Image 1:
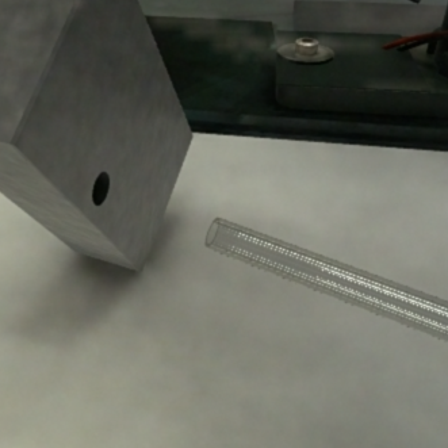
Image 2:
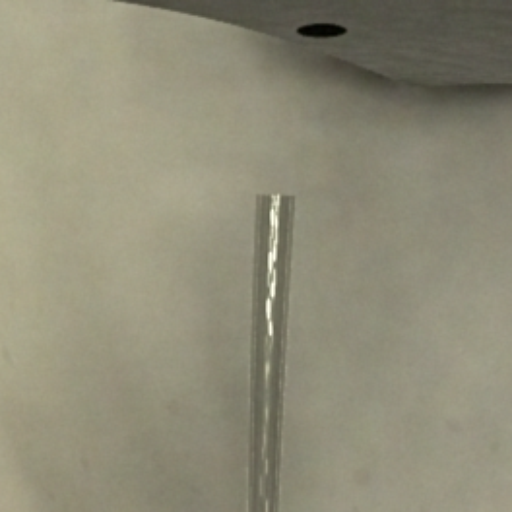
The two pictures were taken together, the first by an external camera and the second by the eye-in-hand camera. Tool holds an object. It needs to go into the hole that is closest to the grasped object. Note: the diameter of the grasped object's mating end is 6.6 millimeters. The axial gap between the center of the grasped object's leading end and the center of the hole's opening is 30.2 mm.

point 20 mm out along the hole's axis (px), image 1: (180,209)
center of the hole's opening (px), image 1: (101,188)
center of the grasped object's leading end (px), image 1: (212,232)
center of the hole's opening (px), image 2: (321,30)
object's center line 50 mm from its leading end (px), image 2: (264,462)
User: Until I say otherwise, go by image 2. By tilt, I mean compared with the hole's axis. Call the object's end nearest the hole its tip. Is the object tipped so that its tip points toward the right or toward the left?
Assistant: Its tip points toward the right.
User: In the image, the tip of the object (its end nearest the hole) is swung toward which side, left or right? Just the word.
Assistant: right
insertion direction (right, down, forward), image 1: [-0.90, -0.25, 0.35]
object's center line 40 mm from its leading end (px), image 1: (419,310)
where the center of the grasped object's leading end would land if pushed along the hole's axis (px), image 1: (82,197)
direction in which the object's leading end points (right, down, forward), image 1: [-0.86, -0.34, 0.38]
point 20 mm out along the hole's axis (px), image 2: (323,137)
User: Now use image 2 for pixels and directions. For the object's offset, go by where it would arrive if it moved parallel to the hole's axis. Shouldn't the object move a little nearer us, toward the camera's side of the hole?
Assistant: No
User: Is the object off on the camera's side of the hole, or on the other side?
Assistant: the camera's side
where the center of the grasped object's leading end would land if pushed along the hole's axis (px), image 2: (271,28)
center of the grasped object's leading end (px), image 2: (275,195)
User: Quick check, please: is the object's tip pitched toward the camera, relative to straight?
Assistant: Yes
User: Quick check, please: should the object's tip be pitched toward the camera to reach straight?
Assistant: No
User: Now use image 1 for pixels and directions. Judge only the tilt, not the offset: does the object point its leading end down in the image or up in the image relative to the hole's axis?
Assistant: up
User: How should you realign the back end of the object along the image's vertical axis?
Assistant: Tilt it up
